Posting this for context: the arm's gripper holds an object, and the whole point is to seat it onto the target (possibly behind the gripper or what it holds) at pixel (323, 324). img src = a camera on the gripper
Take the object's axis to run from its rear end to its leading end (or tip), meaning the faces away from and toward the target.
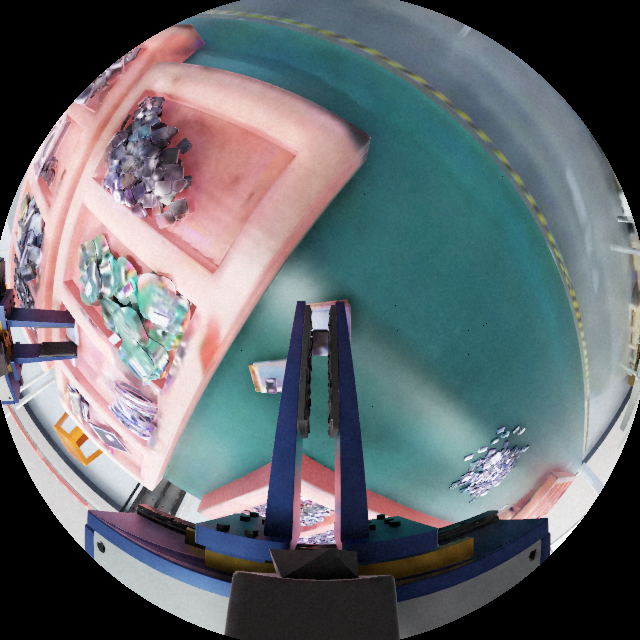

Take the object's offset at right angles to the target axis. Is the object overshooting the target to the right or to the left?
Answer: left
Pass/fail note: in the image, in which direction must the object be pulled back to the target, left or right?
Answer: Right
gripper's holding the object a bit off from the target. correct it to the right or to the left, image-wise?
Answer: to the right
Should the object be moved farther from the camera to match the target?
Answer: Yes
